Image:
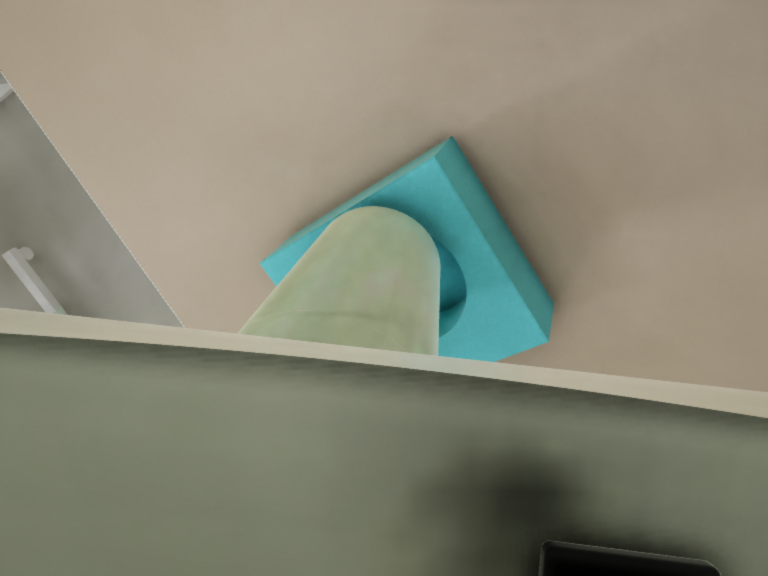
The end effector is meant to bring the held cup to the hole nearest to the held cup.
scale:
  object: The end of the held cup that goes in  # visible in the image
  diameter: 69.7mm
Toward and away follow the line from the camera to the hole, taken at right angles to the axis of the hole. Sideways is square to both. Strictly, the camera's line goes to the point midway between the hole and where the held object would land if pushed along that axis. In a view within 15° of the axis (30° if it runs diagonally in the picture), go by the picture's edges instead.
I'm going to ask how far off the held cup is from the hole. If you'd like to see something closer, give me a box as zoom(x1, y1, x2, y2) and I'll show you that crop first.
zoom(180, 30, 520, 370)
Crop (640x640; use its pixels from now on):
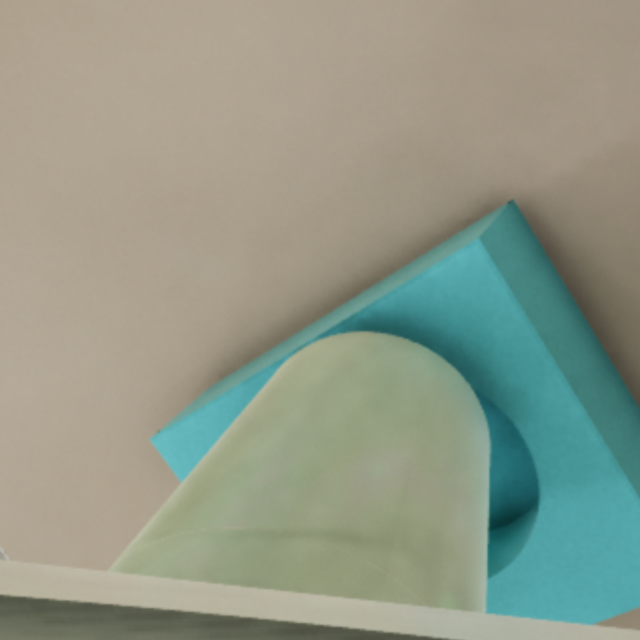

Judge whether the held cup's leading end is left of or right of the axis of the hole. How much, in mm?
left, 17.4 mm

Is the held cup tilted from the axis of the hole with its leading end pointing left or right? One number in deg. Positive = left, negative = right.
8

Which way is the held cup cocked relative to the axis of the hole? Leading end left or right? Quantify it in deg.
left, 8 deg

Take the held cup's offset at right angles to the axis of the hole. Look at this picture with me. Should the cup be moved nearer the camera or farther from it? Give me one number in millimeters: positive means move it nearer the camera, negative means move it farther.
-11.9 mm

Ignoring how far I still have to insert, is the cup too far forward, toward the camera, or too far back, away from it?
It's too far forward.

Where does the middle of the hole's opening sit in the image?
(416, 484)

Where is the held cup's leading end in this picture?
(373, 438)

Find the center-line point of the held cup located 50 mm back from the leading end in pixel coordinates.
(336, 535)

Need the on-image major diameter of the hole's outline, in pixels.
248 px

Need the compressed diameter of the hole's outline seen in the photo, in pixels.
209 px

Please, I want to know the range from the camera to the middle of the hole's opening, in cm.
31.8 cm

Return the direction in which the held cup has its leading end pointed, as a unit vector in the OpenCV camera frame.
[0.17, -0.50, 0.85]

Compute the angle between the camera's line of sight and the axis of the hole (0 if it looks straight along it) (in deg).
32 deg

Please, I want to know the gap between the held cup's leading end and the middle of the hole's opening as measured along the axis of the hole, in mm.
11.6 mm

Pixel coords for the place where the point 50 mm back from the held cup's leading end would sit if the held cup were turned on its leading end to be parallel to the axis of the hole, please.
(307, 526)

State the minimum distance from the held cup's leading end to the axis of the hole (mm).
21.1 mm
